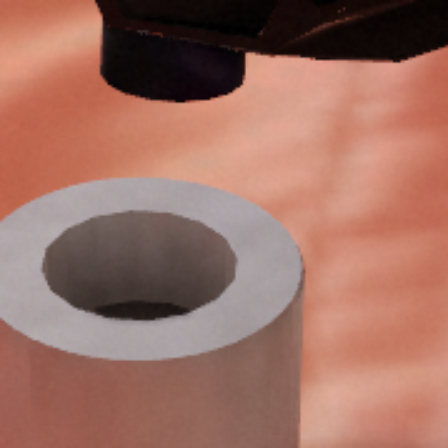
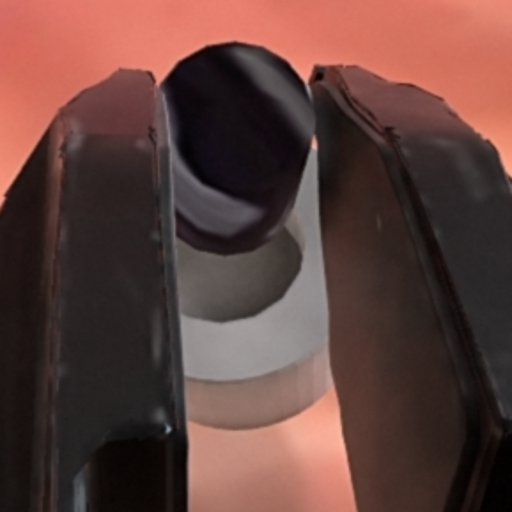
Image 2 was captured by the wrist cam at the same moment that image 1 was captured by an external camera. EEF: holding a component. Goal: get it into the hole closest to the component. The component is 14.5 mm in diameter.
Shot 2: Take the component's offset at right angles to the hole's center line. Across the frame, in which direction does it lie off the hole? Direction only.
right
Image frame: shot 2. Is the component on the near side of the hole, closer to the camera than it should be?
Yes
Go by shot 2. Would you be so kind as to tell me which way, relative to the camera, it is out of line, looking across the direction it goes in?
Toward the camera
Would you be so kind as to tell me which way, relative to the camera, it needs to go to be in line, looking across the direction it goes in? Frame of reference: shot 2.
Away from the camera
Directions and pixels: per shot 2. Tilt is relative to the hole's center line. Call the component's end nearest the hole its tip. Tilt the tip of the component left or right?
Right
